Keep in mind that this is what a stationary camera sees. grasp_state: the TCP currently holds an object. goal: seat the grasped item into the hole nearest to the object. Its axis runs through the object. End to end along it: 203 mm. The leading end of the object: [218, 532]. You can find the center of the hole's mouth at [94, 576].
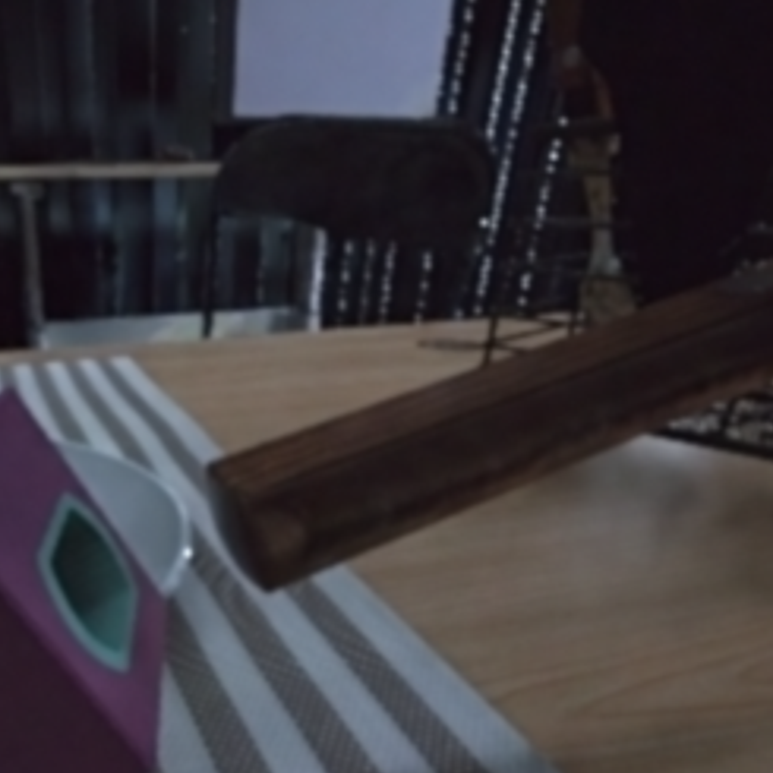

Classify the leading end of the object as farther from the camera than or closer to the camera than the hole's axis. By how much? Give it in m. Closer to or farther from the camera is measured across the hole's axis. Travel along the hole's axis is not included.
farther, 0.0020 m

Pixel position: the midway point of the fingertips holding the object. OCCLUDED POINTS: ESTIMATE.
[746, 362]

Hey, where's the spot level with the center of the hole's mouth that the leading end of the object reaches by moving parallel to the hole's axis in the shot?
[109, 591]

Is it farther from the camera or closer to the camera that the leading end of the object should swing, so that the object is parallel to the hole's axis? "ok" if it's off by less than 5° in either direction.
farther

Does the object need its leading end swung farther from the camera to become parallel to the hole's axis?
yes

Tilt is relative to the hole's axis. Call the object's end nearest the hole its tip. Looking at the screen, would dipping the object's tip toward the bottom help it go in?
Yes

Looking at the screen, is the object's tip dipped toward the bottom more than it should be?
No
